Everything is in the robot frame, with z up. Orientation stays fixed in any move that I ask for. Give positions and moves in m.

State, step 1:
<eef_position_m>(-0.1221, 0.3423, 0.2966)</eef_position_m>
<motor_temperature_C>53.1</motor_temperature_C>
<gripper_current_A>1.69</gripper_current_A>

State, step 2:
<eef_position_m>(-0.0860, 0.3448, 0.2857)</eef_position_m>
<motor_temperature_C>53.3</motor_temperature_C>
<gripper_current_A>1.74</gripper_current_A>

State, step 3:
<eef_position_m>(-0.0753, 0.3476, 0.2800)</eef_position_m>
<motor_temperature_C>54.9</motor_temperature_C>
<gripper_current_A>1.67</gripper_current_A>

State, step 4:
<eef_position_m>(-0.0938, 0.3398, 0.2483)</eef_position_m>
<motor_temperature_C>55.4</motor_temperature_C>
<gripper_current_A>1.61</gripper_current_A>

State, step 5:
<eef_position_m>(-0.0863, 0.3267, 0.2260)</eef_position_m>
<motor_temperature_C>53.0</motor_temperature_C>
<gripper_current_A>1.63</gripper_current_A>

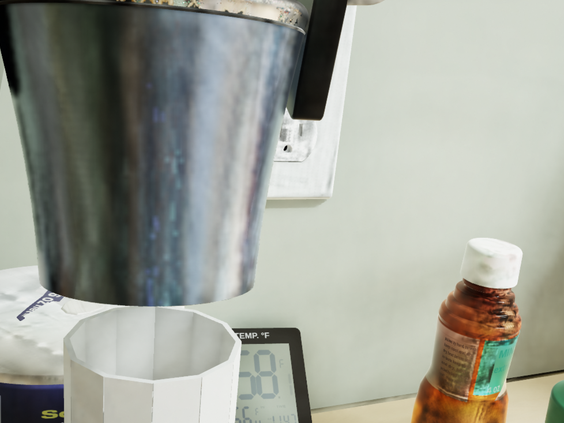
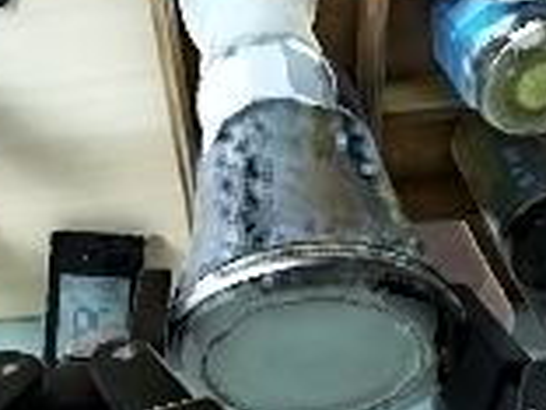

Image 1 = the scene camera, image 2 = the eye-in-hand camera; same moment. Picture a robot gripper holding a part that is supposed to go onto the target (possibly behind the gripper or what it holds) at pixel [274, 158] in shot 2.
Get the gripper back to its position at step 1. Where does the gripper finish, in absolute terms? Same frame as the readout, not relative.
(-0.1221, 0.3423, 0.2966)

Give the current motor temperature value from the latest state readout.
53.0 C

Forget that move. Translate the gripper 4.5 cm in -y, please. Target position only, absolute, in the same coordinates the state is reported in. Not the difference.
(-0.0863, 0.2817, 0.2260)
